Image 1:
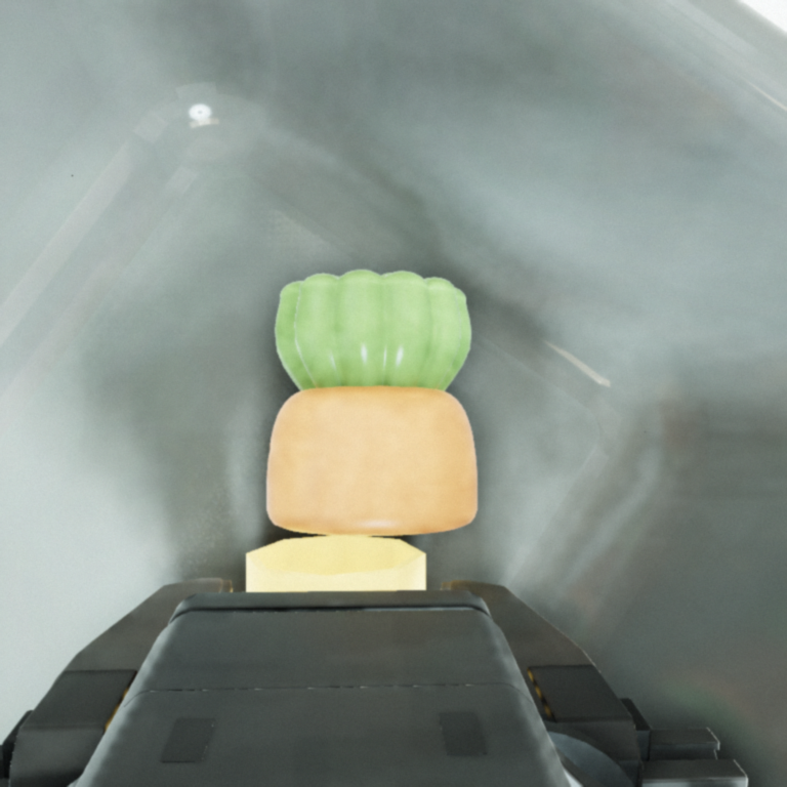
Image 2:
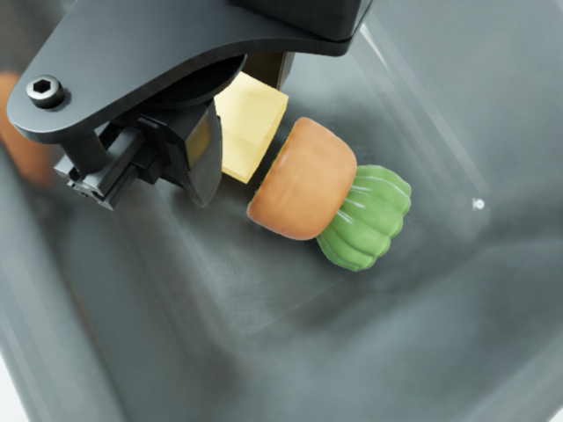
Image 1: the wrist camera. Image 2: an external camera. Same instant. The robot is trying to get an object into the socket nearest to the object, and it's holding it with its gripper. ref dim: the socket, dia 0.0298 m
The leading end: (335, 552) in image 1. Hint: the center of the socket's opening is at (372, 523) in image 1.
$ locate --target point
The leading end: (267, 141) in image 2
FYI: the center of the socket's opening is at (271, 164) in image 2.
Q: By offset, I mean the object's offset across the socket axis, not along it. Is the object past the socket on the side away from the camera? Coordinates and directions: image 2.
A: Yes
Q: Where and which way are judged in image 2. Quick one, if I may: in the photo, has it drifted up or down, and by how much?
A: Up, 5.6 mm
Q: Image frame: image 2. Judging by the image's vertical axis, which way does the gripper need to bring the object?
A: Down
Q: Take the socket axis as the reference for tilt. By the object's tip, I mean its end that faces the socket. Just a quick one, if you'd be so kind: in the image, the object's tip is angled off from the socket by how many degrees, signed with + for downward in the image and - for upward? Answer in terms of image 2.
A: -3°
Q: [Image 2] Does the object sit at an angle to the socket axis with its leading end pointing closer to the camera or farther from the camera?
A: closer
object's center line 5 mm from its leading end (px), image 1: (335, 581)
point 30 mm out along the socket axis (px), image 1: (373, 702)
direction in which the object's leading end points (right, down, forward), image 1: [-0.01, -1.00, -0.01]
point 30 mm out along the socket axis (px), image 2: (186, 116)
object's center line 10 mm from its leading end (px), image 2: (239, 127)
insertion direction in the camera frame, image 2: [0.87, 0.49, 0.10]
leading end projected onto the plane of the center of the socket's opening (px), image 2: (280, 149)
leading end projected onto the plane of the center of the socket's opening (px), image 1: (335, 524)
